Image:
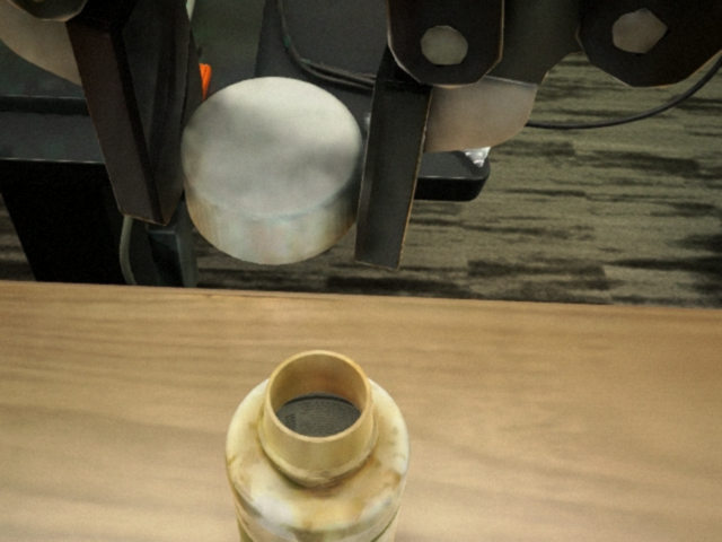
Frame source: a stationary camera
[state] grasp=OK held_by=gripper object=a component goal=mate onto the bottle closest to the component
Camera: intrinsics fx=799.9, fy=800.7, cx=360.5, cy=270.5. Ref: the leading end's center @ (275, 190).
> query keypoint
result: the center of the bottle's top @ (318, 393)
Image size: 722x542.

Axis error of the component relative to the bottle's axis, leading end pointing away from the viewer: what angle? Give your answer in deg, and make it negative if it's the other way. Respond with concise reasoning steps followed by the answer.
If it were straight, the component would be seen about 47° from end-on
It's seen about 36° from end-on
Its top leans 47 - 36 = 11° toward the viewer, so its leading end points away from the viewer
So: +11

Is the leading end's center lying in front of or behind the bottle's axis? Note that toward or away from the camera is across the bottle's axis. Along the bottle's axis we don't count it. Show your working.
Leading end at (275, 190), bottle at (318, 393)
Gap along the axis ≈ 53.9 mm
Pushed straight on, it lands at (285, 379)
Its miss has a component of 15.0 px away from the viewer
Scale that way ≈ 4.07 px/mm
Offset = 15.0 / 4.07 = 3.7 mm
So: Behind

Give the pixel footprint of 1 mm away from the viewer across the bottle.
4.1

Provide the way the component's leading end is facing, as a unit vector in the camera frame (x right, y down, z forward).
[-0.06, 0.50, 0.87]
